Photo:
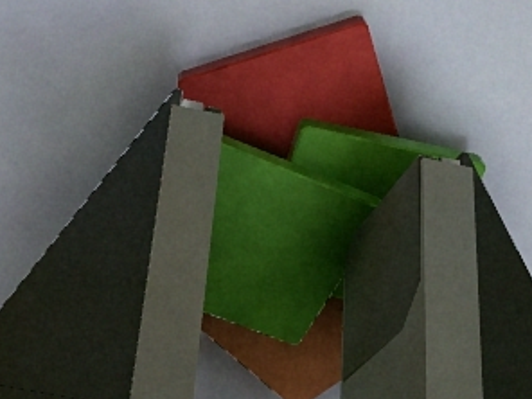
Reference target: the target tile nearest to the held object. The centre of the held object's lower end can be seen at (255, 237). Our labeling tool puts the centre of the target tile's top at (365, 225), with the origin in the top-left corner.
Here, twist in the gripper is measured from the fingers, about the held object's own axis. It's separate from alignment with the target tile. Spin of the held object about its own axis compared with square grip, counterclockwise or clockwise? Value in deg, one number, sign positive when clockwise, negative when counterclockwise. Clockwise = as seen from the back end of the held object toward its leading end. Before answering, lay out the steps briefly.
Across its leading end, its midline runs from (171, 204) to (337, 269)
Square in the fingers, that would run from (165, 219) to (345, 255)
So it's rolled about 11° clockwise
=> 11

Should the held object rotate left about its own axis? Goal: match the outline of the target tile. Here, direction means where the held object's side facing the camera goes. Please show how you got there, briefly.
Across its leading end, its midline runs from (171, 204) to (337, 269)
Matched to the target tile, that would run from (165, 219) to (344, 255)
So it's rolled about 11° right
=> Yes

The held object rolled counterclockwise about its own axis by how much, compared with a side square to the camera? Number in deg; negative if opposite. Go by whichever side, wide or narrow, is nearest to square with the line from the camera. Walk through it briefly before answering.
Across its leading end, its midline runs from (171, 204) to (337, 269)
Square to the camera, that would run from (164, 247) to (349, 227)
So it's rolled about 32° clockwise
=> -32

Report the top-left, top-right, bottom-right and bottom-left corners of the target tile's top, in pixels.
(302, 125), (490, 165), (422, 316), (249, 282)

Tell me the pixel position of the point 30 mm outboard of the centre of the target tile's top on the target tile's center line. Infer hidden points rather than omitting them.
(410, 374)

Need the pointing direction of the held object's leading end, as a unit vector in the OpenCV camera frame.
[0.02, -0.48, 0.88]

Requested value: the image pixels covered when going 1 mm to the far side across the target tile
6.0

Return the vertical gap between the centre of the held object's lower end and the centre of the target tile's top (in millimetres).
0.3 mm

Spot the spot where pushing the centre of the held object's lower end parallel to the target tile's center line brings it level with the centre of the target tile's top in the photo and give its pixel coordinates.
(255, 236)
